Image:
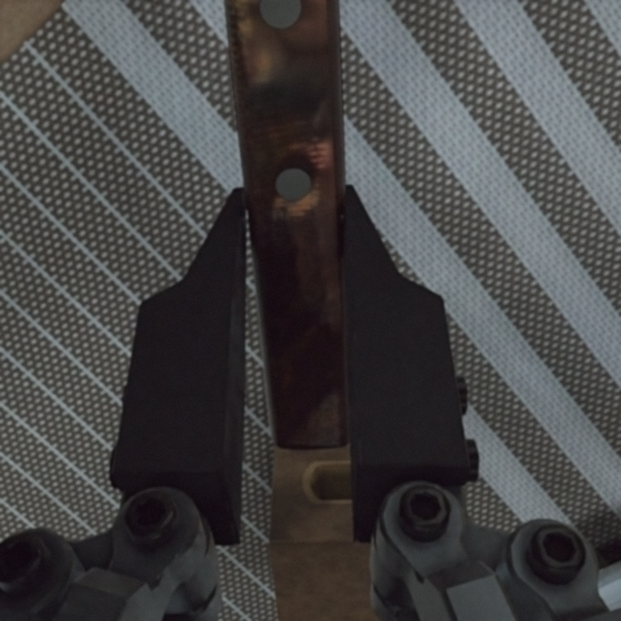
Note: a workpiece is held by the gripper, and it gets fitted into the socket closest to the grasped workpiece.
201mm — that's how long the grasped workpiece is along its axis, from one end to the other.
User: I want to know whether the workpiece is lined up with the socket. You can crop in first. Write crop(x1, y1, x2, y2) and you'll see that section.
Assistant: crop(160, 220, 540, 600)
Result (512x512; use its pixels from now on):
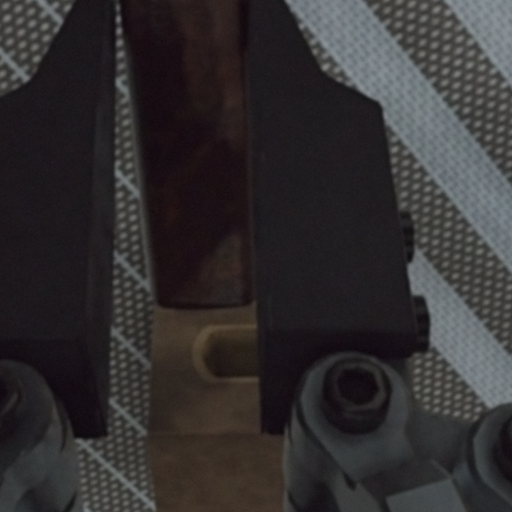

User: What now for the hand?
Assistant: Shift the workpiece 0.82 cm to the right and 0.19 cm further from the camera. Then slide it straight in.
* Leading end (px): (205, 293)
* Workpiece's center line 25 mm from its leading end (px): (198, 174)
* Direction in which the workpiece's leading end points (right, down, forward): [0.05, 0.80, 0.60]
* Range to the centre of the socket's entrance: 17.5 cm
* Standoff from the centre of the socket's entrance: 1.68 cm
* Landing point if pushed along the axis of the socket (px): (209, 362)
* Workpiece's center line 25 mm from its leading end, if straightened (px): (199, 174)
